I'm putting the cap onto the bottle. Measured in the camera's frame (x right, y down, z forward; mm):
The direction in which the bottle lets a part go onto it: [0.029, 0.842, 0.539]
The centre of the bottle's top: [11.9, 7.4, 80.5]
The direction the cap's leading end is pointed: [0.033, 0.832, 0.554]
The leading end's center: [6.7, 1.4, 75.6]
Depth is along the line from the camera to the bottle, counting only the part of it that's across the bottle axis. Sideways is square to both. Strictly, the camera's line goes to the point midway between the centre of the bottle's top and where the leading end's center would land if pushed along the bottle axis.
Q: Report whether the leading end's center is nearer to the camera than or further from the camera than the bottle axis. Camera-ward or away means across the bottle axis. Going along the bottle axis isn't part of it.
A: nearer
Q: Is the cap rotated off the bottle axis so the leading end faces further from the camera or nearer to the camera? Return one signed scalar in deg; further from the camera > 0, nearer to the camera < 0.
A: 1
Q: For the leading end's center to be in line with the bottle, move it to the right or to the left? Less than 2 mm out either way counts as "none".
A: right
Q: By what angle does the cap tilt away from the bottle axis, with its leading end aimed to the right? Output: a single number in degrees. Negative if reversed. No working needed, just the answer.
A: 0
